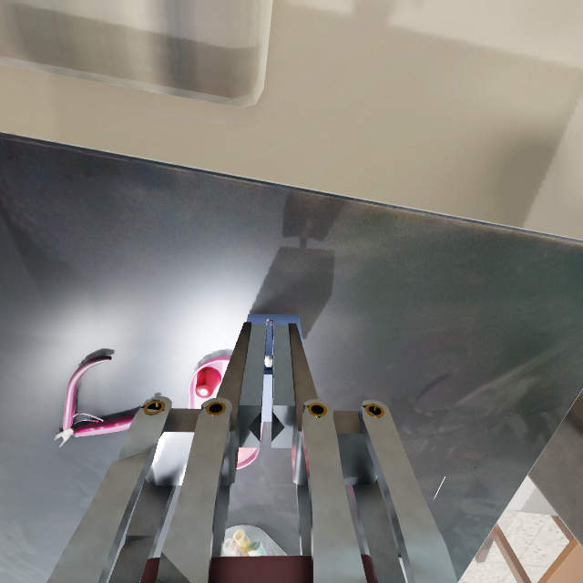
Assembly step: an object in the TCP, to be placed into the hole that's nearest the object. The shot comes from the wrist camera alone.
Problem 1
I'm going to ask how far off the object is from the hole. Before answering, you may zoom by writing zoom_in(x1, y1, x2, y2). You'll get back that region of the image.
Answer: zoom_in(220, 300, 320, 400)
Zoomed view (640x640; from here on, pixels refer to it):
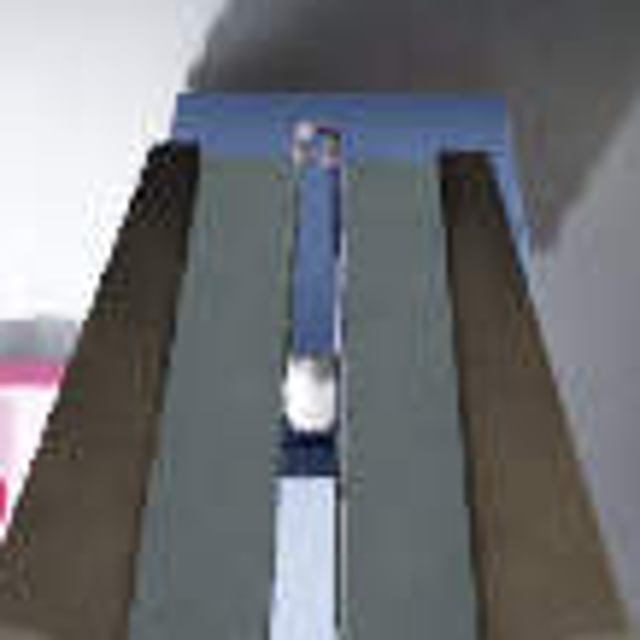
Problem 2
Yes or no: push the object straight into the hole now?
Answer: No. Move the object 2 mm away from the camera. Then push it straight in.
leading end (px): [311, 429]
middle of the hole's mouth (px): [315, 442]
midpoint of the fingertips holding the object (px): [315, 272]
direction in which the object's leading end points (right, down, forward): [-0.04, 0.94, 0.35]
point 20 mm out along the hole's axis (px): [316, 245]
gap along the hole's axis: 3 mm
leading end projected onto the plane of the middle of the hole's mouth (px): [311, 453]
